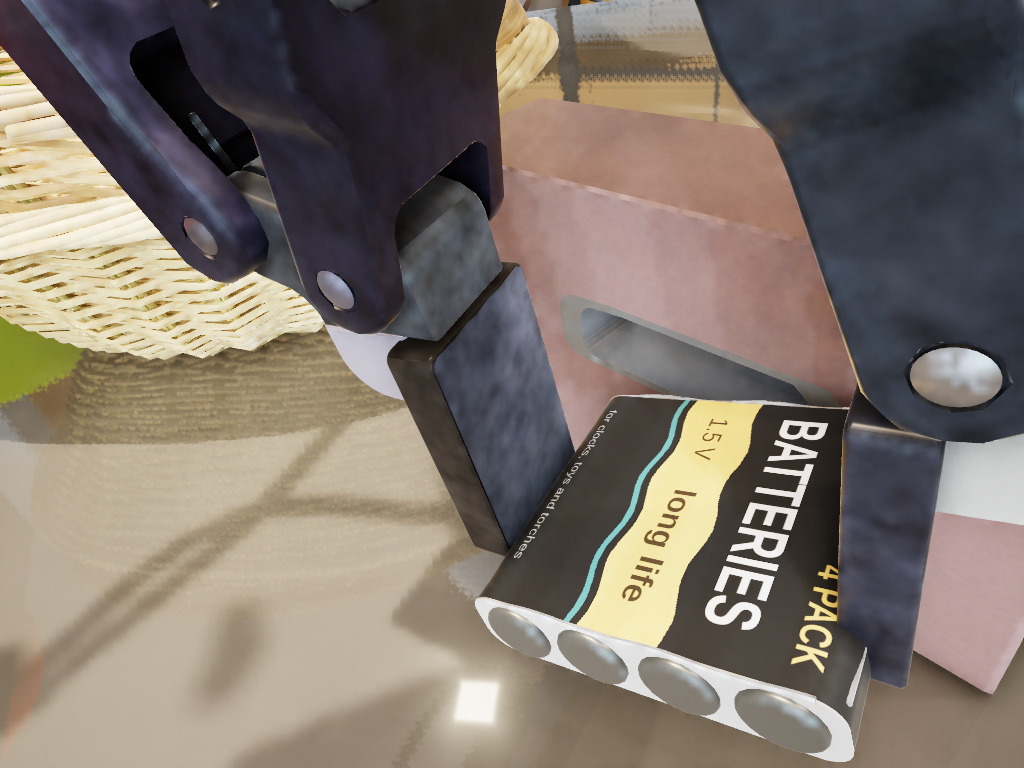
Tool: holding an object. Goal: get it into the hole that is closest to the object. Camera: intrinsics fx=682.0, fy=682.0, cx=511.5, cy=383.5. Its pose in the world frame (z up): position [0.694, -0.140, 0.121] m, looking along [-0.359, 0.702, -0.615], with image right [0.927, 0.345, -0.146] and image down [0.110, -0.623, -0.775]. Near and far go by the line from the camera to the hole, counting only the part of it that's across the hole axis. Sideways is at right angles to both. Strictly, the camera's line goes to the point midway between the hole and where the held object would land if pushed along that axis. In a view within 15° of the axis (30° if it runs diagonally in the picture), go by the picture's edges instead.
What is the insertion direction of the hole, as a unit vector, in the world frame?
[0.45, 0.89, 0.00]
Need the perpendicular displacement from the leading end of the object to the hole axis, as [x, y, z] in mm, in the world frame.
[-15.4, 7.7, -1.6]
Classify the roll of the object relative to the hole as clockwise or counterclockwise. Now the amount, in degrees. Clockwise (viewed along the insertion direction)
13 deg counterclockwise
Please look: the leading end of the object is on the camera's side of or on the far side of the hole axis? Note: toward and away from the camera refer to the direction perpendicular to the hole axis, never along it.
camera's side
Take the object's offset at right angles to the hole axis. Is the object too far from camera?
No
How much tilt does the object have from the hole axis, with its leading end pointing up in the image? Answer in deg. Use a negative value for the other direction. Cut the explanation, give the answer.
14
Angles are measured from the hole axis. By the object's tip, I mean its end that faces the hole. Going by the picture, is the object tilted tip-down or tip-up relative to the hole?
tip-up
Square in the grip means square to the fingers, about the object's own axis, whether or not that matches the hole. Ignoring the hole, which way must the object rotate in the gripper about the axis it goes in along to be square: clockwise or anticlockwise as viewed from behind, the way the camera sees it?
clockwise
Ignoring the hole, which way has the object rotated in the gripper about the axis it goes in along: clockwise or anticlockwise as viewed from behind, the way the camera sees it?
anticlockwise
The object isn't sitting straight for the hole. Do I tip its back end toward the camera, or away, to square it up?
Away
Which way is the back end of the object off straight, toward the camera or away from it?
Toward the camera, by 7°.
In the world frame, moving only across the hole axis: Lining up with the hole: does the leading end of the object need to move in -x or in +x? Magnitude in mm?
15.4 mm -x
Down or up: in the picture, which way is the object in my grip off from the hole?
down
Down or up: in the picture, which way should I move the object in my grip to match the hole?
up
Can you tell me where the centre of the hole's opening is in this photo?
(679,368)
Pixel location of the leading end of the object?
(745,425)
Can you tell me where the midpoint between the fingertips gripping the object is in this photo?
(697,540)
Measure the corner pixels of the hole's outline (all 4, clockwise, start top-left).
(578,300), (809,391), (801,450), (584,352)
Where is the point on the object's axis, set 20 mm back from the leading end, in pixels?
(700,523)
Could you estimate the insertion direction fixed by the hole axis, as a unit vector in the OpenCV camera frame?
[0.72, -0.51, 0.47]
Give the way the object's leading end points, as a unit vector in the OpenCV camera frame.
[0.51, -0.61, 0.61]
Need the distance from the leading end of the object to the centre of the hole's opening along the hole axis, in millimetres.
7.2
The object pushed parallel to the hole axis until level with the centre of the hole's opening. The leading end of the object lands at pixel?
(771,400)
